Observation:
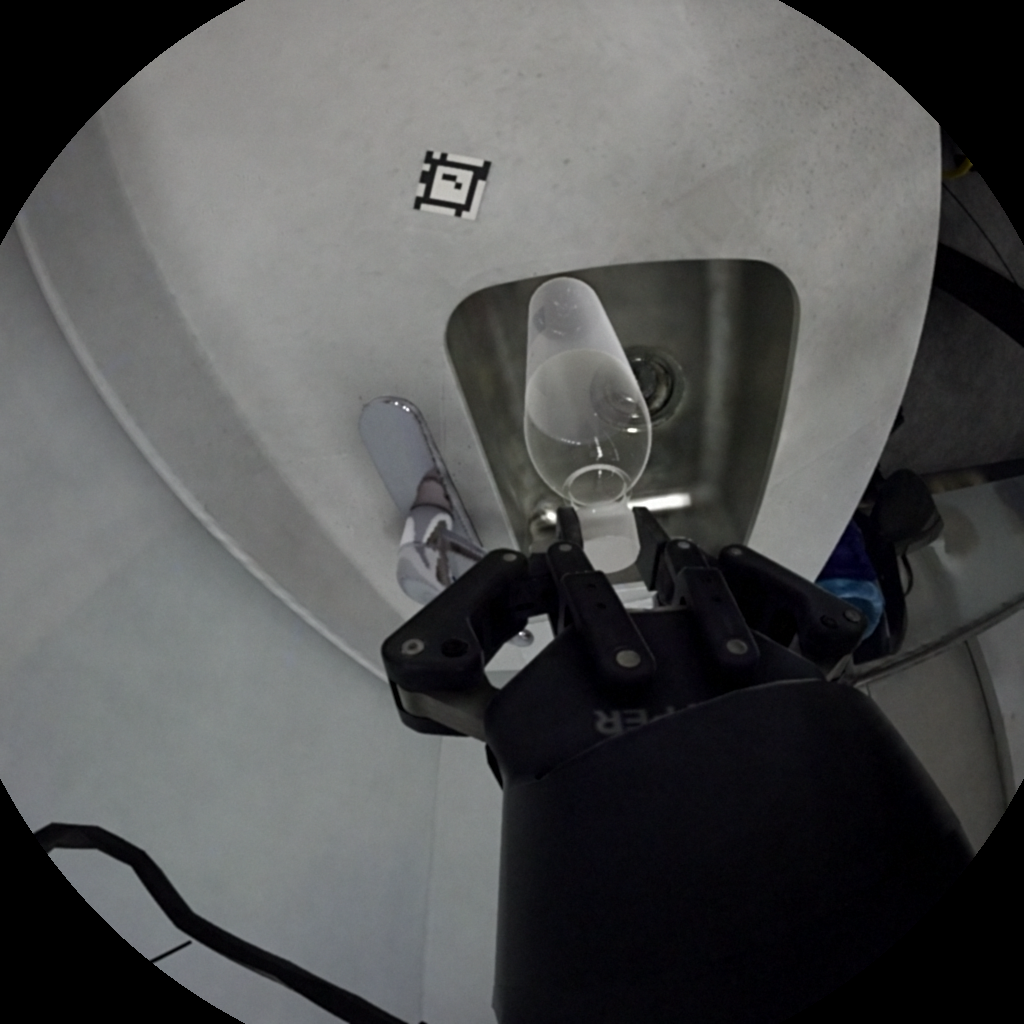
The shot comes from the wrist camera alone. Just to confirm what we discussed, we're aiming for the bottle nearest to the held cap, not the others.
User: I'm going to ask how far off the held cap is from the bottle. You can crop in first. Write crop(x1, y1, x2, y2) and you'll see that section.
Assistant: crop(530, 440, 660, 570)
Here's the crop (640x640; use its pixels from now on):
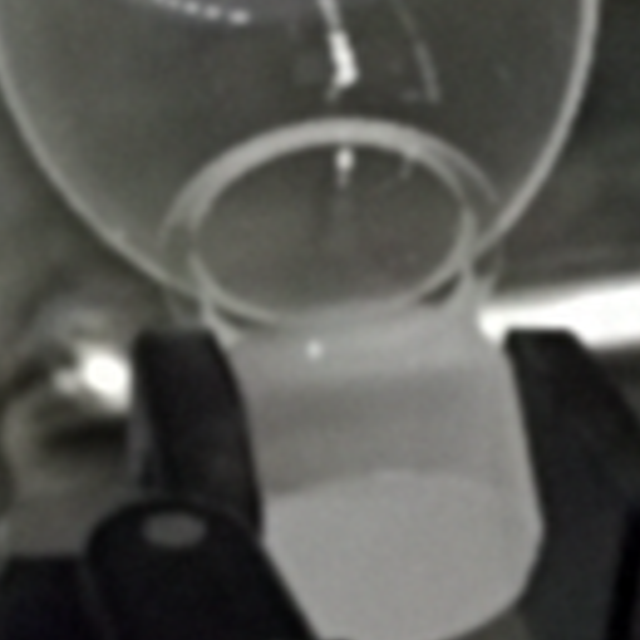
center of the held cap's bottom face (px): (351, 406)
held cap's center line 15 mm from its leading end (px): (370, 548)
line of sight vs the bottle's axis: 46 deg
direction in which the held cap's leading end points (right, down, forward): [0.02, -0.79, 0.62]
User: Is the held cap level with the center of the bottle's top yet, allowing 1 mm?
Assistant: no
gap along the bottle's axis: 18 mm
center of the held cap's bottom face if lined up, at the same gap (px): (353, 405)
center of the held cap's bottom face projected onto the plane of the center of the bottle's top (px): (332, 266)
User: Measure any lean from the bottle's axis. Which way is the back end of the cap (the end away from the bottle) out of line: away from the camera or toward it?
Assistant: Away from the camera
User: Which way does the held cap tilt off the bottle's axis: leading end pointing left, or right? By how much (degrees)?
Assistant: 0 deg
